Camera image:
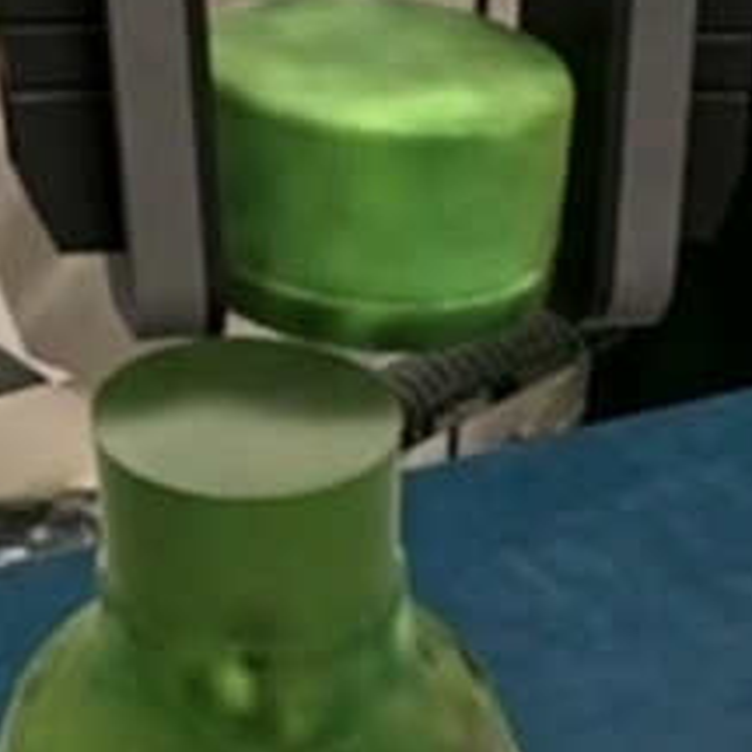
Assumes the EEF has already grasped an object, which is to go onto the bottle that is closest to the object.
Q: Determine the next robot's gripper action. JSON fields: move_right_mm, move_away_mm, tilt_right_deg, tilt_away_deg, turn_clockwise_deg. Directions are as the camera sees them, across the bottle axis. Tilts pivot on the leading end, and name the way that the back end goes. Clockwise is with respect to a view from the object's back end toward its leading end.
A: {"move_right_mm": -10.2, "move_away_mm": -10.3, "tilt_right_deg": -2, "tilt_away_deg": -1, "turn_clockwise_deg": 0}
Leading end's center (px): (371, 268)
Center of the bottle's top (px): (247, 410)
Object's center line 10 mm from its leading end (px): (378, 144)
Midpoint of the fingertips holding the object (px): (380, 224)
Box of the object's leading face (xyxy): [185, 192, 551, 355]
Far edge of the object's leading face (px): (366, 193)
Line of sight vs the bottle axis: 61°
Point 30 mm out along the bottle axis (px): (233, 13)
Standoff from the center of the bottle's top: 7.5 mm
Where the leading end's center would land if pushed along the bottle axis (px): (369, 352)
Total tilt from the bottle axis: 2°
